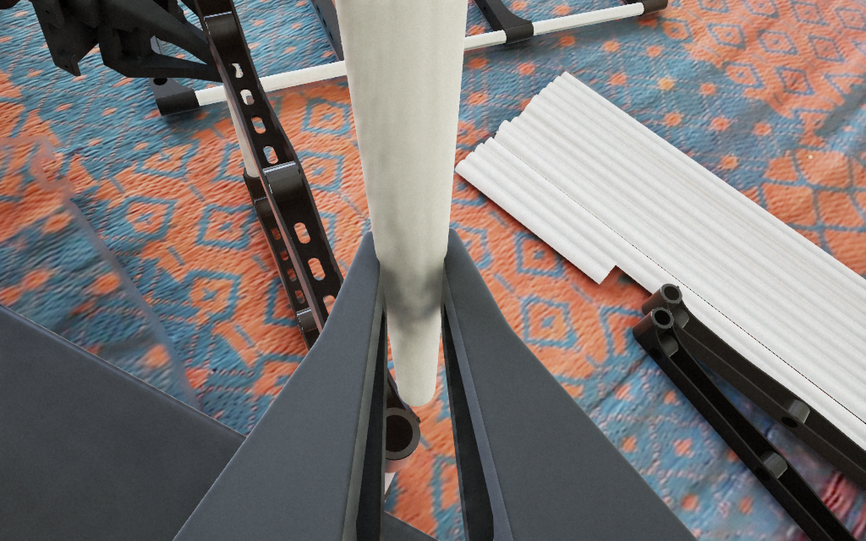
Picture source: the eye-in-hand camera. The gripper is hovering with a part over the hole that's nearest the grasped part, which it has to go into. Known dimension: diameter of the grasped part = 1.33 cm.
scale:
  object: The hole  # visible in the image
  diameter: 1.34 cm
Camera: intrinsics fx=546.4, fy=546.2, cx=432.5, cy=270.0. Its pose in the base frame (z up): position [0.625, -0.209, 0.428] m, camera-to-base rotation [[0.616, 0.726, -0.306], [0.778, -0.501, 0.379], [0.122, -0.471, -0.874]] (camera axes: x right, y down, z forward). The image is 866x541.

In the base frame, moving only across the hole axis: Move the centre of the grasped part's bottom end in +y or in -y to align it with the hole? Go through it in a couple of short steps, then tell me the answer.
Move right ≈ -6.1 mm, along [0.62, 0.78, 0.00]
Move down in the image ≈ 11.9 mm, along [0.78, -0.62, 0.00]
y: -6.1 × 0.78 + 11.9 × -0.62 = -12.1 mm
=> -y
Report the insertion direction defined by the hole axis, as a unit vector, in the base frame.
[0.00, 0.00, -1.00]
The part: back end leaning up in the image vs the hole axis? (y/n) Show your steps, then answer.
Lower end at (416, 387)
50 mm back along its center line: (414, 341)
If it were straight, that would be at (433, 336)
The difference has a component of 5.5 px down in the image
At about 3.43 px/mm, that's 5.5 / 3.43 = 1.6 mm
Its back end leans asin(1.6 / 50) = 2° that way, so its lower end points up in the image
=> no
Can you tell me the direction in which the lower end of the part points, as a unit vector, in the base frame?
[0.04, 0.10, -0.99]
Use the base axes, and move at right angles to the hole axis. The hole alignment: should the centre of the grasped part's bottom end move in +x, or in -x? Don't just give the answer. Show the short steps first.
Move right ≈ -6.1 mm, along [0.62, 0.78, 0.00]
Move down in the image ≈ 11.9 mm, along [0.78, -0.62, 0.00]
x: -6.1 × 0.62 + 11.9 × 0.78 = 5.5 mm
=> +x
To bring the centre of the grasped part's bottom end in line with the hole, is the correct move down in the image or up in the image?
down
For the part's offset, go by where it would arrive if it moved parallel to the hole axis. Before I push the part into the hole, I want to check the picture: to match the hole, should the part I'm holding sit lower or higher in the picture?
lower
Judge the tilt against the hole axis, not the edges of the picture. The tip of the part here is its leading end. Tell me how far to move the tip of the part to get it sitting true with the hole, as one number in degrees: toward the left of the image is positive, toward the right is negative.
6°
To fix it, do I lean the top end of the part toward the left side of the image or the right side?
Right side
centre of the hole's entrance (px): (394, 433)
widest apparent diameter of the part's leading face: 38 px
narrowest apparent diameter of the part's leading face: 37 px
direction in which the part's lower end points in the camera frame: [-0.02, 0.45, 0.89]
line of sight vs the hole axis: 12°
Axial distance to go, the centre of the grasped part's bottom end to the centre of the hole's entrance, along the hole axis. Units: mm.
Can't tell exactly from nearly end-on: about 13 to 36 mm. A look from the side would help.
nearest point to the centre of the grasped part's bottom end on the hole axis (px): (398, 421)
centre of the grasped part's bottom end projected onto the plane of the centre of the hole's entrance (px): (411, 402)
